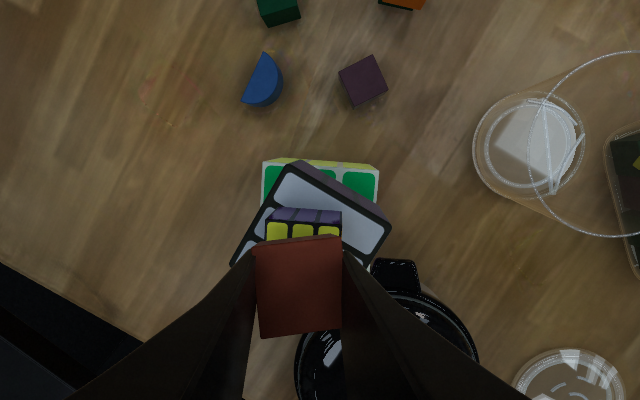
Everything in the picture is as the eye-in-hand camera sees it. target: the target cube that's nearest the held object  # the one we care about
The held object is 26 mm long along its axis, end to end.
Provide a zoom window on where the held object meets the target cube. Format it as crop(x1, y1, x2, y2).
crop(240, 180, 410, 350)
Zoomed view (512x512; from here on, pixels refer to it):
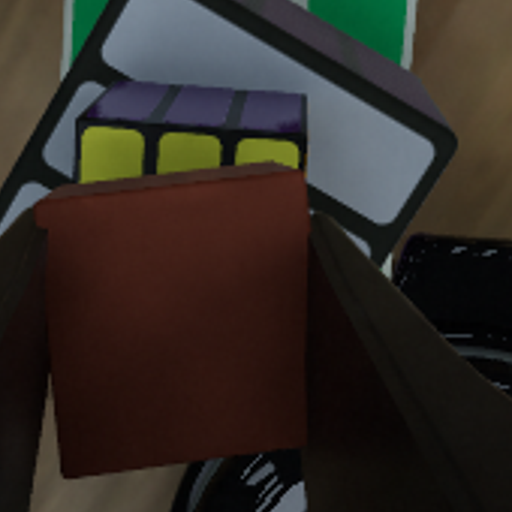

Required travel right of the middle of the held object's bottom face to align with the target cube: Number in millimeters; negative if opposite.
-0.9

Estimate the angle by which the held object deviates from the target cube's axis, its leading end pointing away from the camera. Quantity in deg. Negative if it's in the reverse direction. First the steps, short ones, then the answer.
If it were straight, the held object would be seen about 21° from end-on
It's seen about 8° from end-on
Its back end leans 21 - 8 = 13° closer to the camera, so its leading end points farther from the camera
Final answer: 13

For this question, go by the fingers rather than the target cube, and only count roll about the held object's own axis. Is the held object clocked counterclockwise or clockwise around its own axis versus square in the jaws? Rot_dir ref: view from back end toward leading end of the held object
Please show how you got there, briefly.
Across its leading end, its midline runs from x=67, y=297 to x=288, y=269
Square in the fingers, that would run from x=66, y=280 to x=288, y=285
So it's rolled about 8° counterclockwise
Final answer: Counterclockwise

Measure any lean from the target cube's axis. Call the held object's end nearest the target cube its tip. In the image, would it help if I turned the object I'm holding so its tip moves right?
Yes

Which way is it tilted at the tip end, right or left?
left

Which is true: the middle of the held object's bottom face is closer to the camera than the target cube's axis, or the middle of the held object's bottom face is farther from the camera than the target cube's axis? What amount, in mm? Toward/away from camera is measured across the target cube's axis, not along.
2.1 mm farther

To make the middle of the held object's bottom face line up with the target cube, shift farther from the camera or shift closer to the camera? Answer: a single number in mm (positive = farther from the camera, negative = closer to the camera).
-2.1

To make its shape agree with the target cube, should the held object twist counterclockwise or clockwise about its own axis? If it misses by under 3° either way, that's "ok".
Clockwise

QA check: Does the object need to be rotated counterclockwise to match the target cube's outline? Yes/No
No

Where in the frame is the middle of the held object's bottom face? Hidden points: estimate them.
x=178, y=283

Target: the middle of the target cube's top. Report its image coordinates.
x=184, y=239

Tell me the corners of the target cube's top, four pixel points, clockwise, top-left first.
x=74, y=117, x=309, y=134, x=292, y=358, x=65, y=340

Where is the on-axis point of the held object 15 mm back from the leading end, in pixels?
x=182, y=304

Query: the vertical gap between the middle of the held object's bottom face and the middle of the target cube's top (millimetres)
9.2

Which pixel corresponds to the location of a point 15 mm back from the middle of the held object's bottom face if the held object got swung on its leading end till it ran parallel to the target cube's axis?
x=162, y=334

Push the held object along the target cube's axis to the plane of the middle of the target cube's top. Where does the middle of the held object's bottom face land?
x=186, y=257

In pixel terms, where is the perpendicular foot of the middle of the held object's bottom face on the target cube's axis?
x=176, y=264
